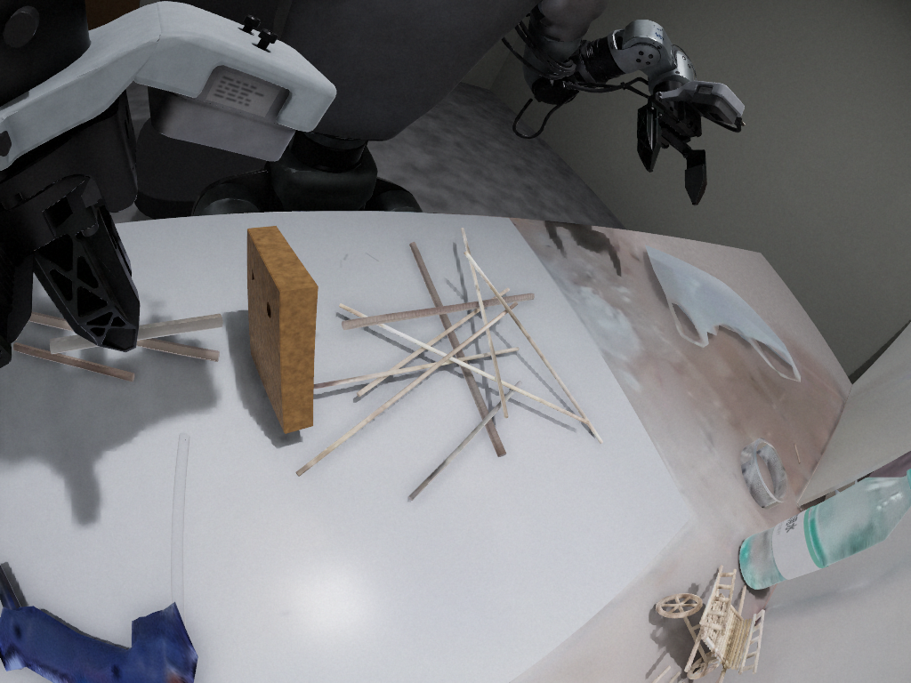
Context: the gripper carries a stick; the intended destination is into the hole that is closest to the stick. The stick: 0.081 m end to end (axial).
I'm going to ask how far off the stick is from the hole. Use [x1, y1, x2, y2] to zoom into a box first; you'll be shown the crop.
[150, 260, 310, 420]
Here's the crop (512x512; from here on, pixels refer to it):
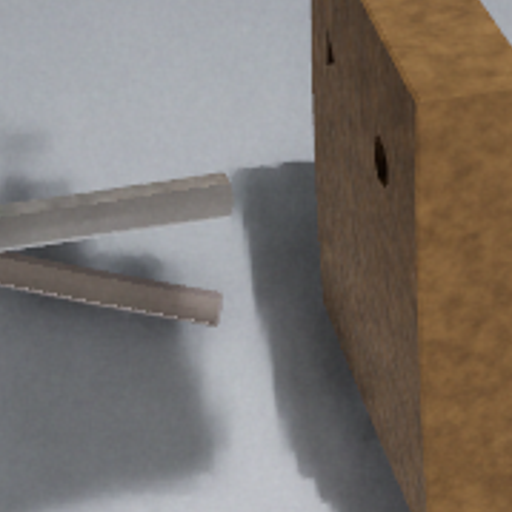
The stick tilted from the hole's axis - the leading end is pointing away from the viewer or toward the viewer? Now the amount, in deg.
Away, 12 degrees
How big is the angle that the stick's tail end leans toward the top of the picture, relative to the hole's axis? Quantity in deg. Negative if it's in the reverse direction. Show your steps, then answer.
Leading end at (226, 196)
30 mm back along its center line: (29, 223)
If it were straight, that would be at (28, 233)
The difference has a component of 9.7 px toward the top of the picture
At about 7.31 px/mm, that's 9.7 / 7.31 = 1.3 mm
Its tail end leans asin(1.3 / 30) = 2° that way, so its leading end points toward the bottom of the picture
Answer: 2
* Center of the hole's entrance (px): (380, 162)
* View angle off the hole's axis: 78 degrees
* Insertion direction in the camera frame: [0.79, -0.18, 0.59]
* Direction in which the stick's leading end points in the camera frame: [0.65, -0.14, 0.75]
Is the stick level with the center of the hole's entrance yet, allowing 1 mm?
No
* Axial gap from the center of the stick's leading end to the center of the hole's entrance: 23.9 mm
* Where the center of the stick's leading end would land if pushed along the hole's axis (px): (380, 170)
